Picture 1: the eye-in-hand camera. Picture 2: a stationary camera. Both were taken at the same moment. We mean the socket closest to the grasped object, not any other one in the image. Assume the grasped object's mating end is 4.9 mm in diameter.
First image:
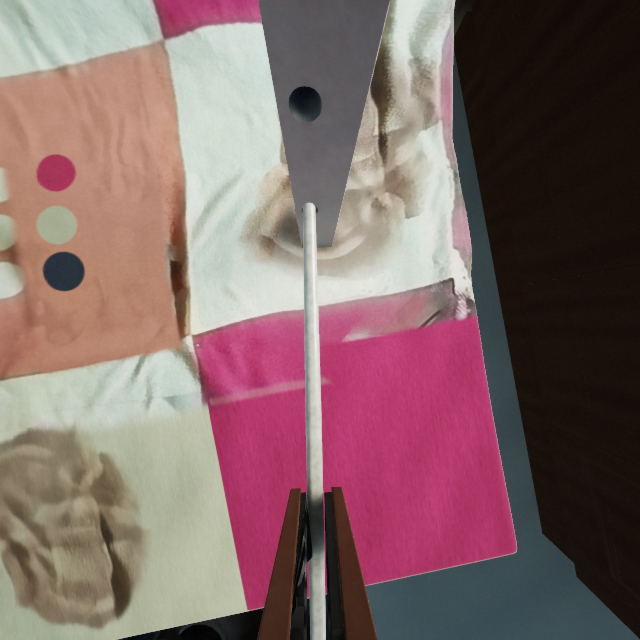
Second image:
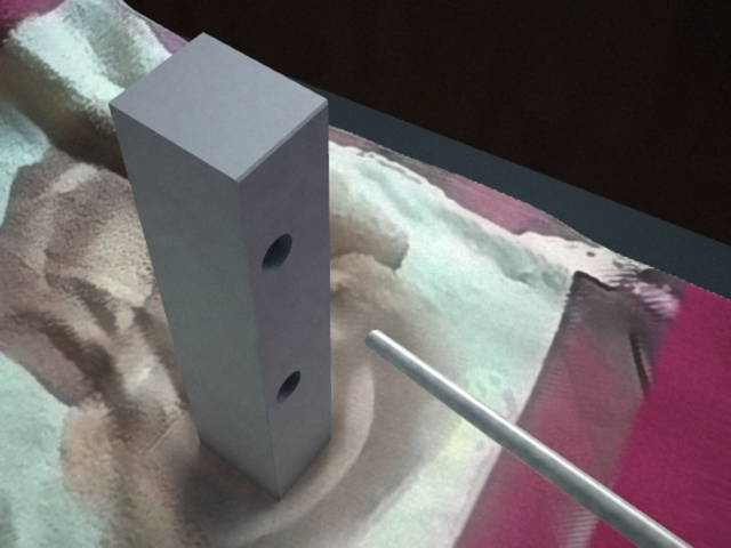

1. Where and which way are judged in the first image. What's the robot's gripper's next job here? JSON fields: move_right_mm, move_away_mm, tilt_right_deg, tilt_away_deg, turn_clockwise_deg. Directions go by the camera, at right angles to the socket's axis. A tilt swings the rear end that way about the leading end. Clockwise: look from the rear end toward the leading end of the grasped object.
{"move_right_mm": -0.1, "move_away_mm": -9.2, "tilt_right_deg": 1, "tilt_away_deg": -5, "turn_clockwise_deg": 0}

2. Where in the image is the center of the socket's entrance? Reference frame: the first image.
[305, 105]

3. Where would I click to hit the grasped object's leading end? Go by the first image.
[309, 205]

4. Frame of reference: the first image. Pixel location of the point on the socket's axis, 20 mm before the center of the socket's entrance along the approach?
[307, 168]

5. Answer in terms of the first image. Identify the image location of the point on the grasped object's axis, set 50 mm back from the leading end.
[311, 340]

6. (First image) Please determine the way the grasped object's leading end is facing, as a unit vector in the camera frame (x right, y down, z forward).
[-0.02, -1.00, -0.08]

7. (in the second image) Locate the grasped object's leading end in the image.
[369, 336]

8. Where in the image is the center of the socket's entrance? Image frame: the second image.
[277, 254]

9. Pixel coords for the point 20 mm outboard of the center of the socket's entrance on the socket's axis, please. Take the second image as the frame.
[347, 298]

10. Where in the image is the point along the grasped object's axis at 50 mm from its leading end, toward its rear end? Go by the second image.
[558, 471]

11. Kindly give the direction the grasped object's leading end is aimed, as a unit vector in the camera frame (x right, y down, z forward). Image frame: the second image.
[-0.79, -0.55, 0.28]

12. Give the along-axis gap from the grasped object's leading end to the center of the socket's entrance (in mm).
26 mm

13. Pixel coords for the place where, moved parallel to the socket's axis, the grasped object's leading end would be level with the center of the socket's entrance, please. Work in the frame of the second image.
[279, 278]

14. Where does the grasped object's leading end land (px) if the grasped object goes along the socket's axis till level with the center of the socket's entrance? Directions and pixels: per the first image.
[306, 133]

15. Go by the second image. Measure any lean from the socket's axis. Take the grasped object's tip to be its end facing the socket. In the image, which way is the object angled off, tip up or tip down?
Tip up

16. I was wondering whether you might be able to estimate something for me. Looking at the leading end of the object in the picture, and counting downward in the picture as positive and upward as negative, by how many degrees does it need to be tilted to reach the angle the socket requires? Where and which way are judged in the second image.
+2.8°
